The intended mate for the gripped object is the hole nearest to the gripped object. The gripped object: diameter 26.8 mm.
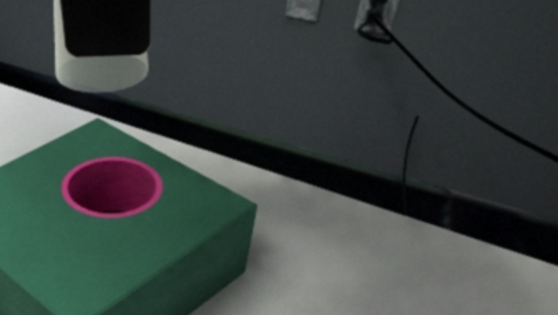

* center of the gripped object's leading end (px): (101, 71)
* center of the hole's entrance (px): (111, 185)
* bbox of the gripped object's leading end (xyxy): [56, 52, 148, 92]
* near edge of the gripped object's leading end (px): (102, 92)
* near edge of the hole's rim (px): (112, 213)
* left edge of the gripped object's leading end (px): (55, 74)
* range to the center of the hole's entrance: 20.2 cm
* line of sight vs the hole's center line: 53.7 degrees
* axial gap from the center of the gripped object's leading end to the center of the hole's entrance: 36.0 mm
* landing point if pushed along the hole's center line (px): (104, 174)
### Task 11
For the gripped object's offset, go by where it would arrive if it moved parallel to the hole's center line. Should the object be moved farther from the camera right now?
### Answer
No
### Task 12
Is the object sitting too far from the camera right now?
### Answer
Yes
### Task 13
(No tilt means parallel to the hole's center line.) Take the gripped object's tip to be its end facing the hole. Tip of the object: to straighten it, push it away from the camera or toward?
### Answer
Away
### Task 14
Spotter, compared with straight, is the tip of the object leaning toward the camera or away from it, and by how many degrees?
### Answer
Toward the camera, 2.1°
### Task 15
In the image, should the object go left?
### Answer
No
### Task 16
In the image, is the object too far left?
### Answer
Yes
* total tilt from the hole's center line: 2.6 degrees
